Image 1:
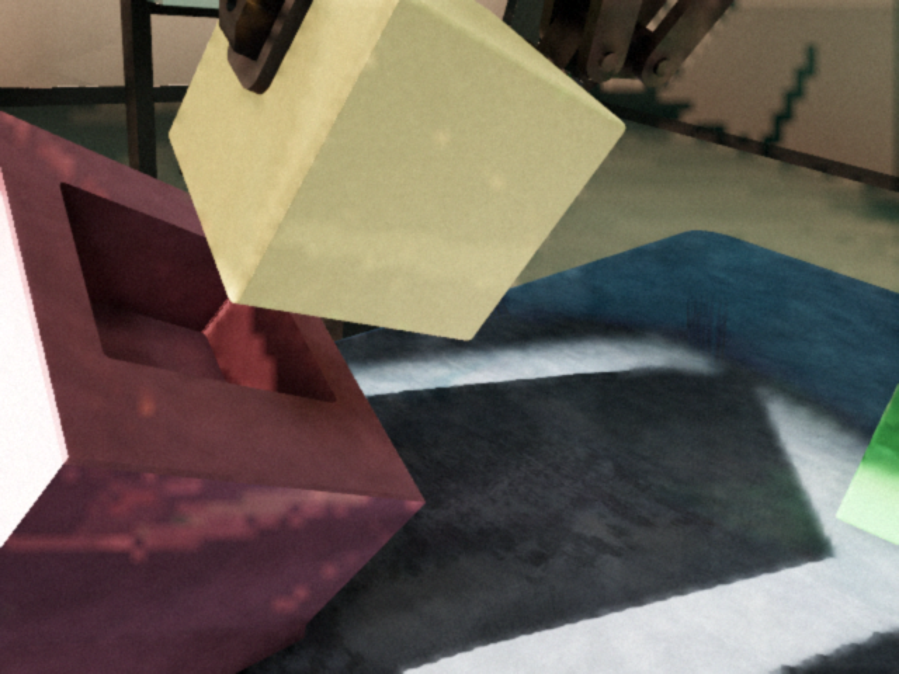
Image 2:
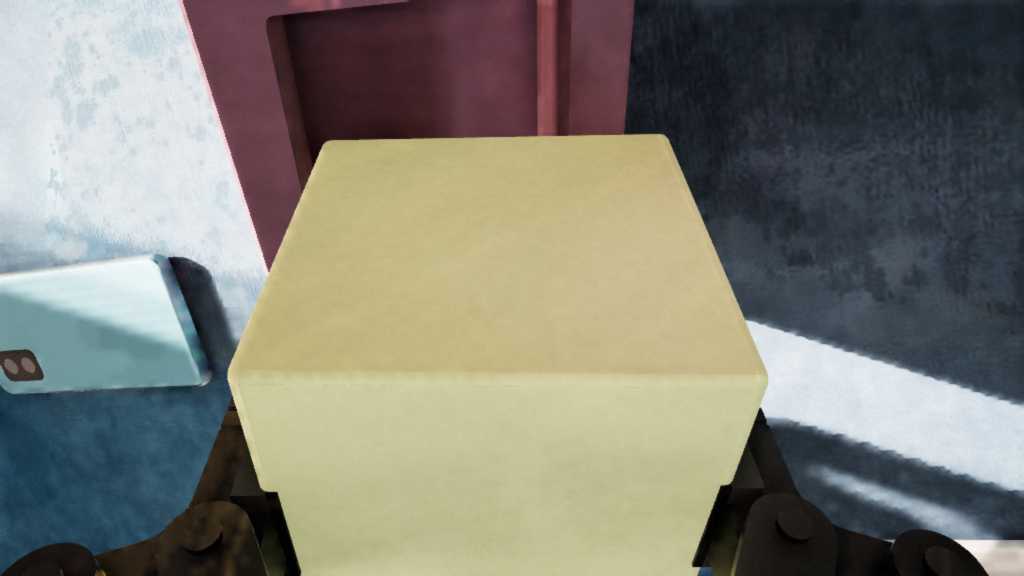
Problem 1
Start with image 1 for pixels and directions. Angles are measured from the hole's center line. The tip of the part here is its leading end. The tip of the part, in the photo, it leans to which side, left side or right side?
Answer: right
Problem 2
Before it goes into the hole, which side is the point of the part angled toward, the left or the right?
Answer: It's angled toward the right.
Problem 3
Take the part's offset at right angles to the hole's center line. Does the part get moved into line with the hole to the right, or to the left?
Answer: left
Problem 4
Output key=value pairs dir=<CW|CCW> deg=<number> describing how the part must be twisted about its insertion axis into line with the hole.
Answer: dir=CCW deg=3
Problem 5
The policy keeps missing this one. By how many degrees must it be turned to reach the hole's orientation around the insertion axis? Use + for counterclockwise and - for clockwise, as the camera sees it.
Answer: 3°
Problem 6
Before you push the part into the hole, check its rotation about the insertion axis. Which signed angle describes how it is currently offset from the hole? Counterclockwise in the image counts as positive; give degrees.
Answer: -3°
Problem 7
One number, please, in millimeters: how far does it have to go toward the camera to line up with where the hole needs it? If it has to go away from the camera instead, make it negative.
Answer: -8 mm
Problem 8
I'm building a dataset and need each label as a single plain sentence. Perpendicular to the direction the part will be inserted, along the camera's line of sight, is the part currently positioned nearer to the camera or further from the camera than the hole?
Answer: It is positioned nearer to the camera.
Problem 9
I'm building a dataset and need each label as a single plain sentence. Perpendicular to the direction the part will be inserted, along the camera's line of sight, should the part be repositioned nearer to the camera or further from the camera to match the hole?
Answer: It should be repositioned further from the camera.
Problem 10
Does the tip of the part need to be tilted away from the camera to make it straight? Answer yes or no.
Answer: no
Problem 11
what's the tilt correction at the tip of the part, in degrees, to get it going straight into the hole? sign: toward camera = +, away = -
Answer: +6°
